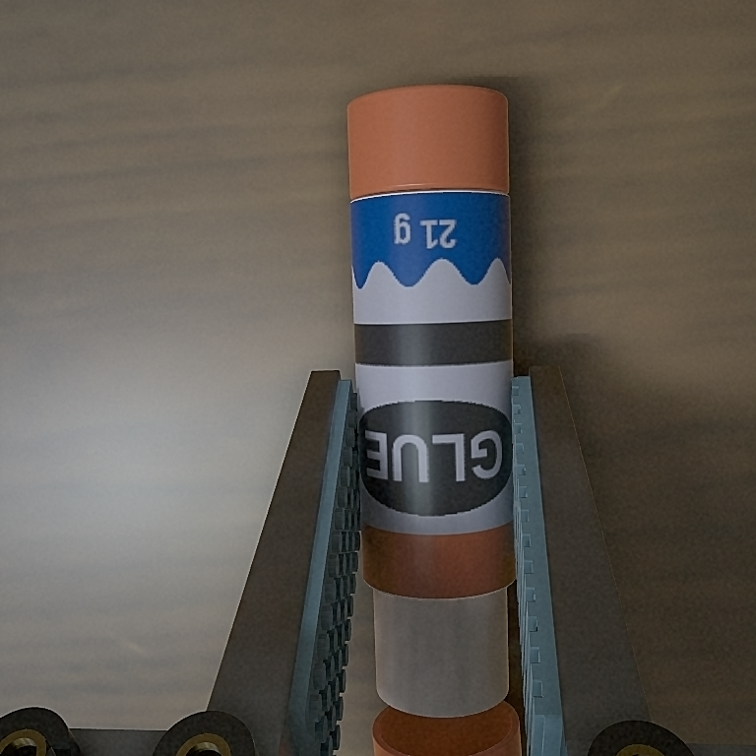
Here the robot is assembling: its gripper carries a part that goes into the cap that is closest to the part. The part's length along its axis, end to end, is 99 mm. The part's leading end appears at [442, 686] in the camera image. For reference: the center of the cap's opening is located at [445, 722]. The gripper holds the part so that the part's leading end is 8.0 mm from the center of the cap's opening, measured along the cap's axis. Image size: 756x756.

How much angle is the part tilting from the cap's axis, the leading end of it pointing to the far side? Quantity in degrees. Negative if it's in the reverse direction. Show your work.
If it were straight, the part would be seen about 64° from end-on
It's seen about 65° from end-on
Its tail end leans 65 - 64 = 1° to the far side, so its leading end points to the near side
Answer: -1
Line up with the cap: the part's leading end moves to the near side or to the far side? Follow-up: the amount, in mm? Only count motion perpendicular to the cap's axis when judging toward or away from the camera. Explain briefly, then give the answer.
Leading end at [442, 686], cap at [445, 722]
Gap along the axis ≈ 8.0 mm
Pushed straight in, it lands at [446, 729]
Its miss has a component of 7.3 px to the near side
Scale that way ≈ 2.88 px/mm
Offset = 7.3 / 2.88 = 2.5 mm
Answer: far side, 2.5 mm
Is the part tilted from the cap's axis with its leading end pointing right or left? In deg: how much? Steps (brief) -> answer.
Leading end at [442, 686]
50 mm back along its center line: [434, 399]
If it were straight, that would be at [416, 401]
The difference has a component of 18.8 px right
At about 5.97 px/mm, that's 18.8 / 5.97 = 3.1 mm
Its tail end leans asin(3.1 / 50) = 4° that way, so its leading end points left
Answer: left, 4°
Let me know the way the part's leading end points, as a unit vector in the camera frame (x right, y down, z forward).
[0.03, 1.00, 0.09]
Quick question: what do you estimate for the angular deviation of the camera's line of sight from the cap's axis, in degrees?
62°
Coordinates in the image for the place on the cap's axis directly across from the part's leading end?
[441, 679]
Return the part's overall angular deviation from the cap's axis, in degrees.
4°
